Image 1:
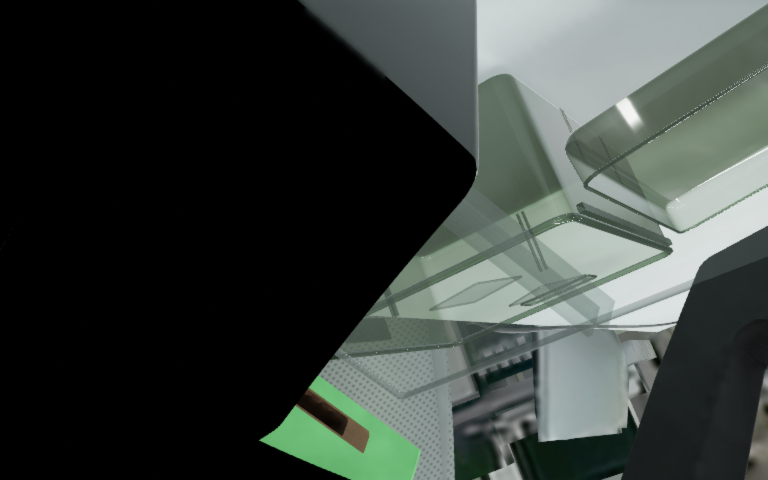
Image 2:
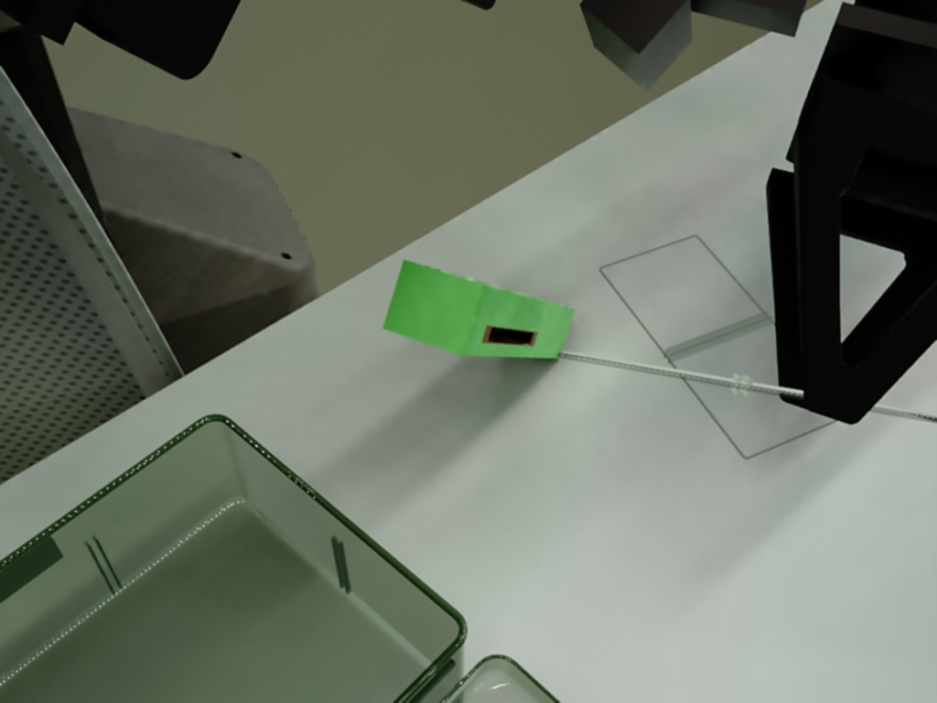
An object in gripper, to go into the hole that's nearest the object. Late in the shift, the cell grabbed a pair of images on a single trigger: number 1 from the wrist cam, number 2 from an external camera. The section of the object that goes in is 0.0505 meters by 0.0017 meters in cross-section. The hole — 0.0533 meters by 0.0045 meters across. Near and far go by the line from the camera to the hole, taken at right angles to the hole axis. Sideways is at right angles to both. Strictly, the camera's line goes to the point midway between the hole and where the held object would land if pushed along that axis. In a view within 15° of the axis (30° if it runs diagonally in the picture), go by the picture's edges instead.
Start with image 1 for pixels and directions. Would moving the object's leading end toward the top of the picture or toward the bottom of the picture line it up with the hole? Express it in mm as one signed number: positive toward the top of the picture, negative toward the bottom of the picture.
0

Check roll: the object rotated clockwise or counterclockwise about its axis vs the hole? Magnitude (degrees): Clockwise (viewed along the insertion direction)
0 deg

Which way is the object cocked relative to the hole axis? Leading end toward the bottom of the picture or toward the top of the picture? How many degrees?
0 deg

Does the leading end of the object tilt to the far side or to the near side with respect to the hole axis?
Far side

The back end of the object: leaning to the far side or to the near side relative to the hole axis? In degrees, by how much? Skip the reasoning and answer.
9 deg to the near side
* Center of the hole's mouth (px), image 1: (248, 358)
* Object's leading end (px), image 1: (299, 326)
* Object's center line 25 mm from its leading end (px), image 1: (366, 284)
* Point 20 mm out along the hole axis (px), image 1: (301, 323)
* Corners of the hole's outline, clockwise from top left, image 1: (146, 273), (348, 418), (341, 435), (135, 289)
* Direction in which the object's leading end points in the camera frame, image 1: [-0.52, 0.36, 0.78]
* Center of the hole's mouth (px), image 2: (512, 336)
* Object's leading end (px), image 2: (568, 354)
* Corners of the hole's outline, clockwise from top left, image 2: (492, 327), (533, 332), (529, 345), (487, 341)
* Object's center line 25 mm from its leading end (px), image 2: (646, 368)
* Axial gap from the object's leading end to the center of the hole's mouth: 19 mm
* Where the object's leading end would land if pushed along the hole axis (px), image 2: (512, 336)
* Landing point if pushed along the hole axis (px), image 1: (248, 359)
